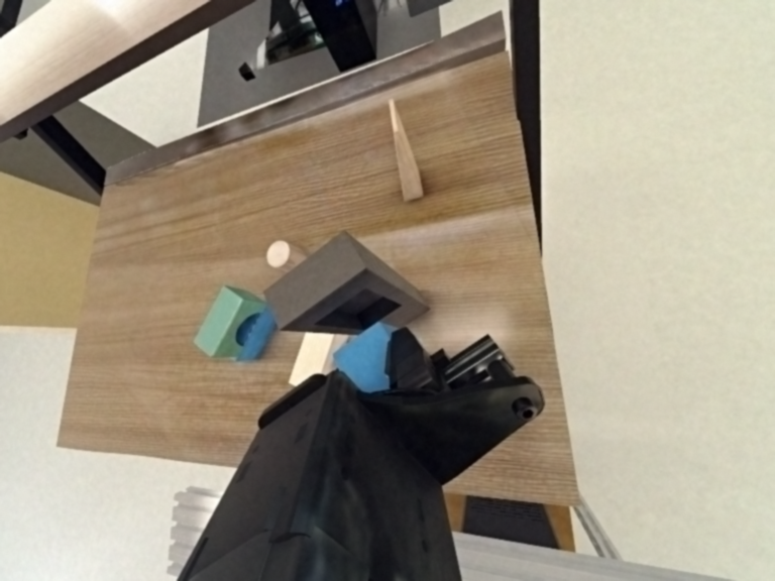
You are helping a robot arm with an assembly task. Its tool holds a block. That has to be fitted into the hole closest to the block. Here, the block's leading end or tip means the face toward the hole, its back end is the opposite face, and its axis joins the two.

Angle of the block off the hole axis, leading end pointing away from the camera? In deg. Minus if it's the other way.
+5
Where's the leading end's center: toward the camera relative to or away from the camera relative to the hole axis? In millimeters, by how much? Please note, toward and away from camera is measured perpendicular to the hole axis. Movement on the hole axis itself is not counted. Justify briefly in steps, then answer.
Leading end at (379, 342), hole at (365, 313)
Gap along the axis ≈ 19.4 mm
Pushed straight in, it lands at (364, 313)
Its miss has a component of 0.1 px away from the camera
Scale that way ≈ 0.49 px/mm
Offset = 0.1 / 0.49 = 0.2 mm
So: Away, 0.2 mm
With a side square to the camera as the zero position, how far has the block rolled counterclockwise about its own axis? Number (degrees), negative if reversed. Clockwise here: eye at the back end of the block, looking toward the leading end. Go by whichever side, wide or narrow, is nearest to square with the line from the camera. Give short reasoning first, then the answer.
Across its leading end, its midline runs from (359, 355) to (400, 328)
Square to the camera, that would run from (356, 355) to (402, 329)
So it's rolled about 18° counterclockwise
So: +18
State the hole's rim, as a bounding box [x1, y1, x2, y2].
[313, 288, 402, 330]
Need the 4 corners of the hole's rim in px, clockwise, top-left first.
(313, 324), (365, 288), (402, 305), (364, 330)
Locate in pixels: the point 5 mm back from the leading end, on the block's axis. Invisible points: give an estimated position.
(383, 349)
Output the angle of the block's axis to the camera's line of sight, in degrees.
75°
